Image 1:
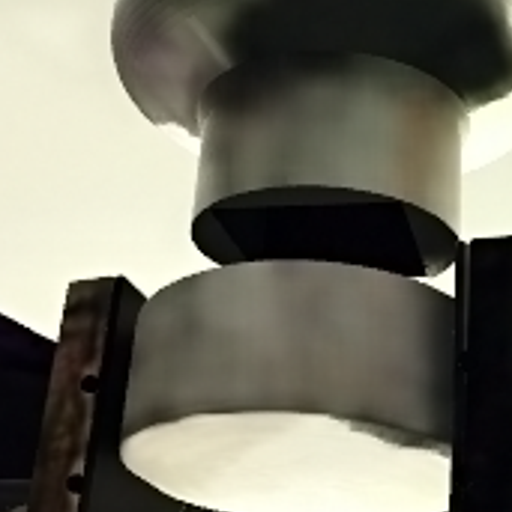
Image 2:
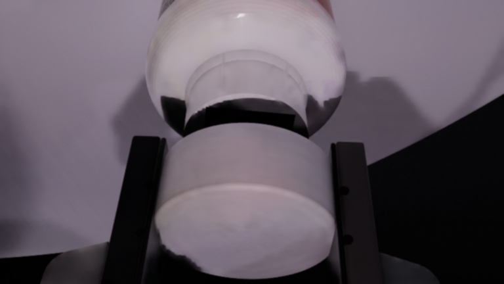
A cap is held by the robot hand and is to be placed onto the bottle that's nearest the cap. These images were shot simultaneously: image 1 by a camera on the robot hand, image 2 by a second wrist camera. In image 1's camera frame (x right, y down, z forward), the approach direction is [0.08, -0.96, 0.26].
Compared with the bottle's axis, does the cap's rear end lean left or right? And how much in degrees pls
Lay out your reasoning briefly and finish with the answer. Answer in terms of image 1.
Leading end at (313, 345)
10 mm back along its center line: (307, 430)
If it were straight, that would be at (307, 433)
The difference has a component of 0.2 px right
At about 9.33 px/mm, that's 0.2 / 9.33 = 0.0 mm
Its rear end leans asin(0.0 / 10) = 0° that way
Answer: 0°
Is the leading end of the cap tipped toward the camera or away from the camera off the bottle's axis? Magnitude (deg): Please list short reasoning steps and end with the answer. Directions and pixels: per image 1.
Leading end at (313, 345)
10 mm back along its center line: (307, 430)
If it were straight, that would be at (307, 433)
The difference has a component of 2.3 px toward the camera
At about 2.06 px/mm, that's 2.3 / 2.06 = 1.1 mm
Its rear end leans asin(1.1 / 10) = 6° that way, so its leading end points away from the camera
Answer: Away, 6°
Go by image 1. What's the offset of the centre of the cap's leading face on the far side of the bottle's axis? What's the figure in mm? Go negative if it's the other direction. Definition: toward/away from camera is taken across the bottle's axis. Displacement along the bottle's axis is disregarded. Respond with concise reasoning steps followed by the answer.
Image 1: leading end at (313, 345), bottle at (324, 245)
Image 2: leading end at (247, 179), bottle at (246, 142)
Let g be the gap along the axis, d the offset away from image 1's camera, and s the offset to the right in image 1
s ≈ -0.4 mm
In image 1 it looks 11.1 mm out along the axis: 0.92 g + 0.39 d = 11.1
In image 2 it looks 8.5 mm out along the axis: 0.7 g - 0.67 d - 0.25 s = 8.5
Solving: g = 12.0 mm, d = 0.0 mm
Answer: 0.0
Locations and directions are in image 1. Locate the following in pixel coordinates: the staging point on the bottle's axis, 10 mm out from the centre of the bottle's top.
(318, 327)
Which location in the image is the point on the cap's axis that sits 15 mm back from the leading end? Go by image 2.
(244, 238)
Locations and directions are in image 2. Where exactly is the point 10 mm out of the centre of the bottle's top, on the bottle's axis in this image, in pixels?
(246, 172)
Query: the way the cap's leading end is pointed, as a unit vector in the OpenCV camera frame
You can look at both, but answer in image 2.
[0.04, -0.77, 0.64]
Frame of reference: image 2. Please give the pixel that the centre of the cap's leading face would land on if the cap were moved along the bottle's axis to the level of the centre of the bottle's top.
(247, 142)
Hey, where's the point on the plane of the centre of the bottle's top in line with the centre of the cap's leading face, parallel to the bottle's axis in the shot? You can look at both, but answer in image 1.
(321, 244)
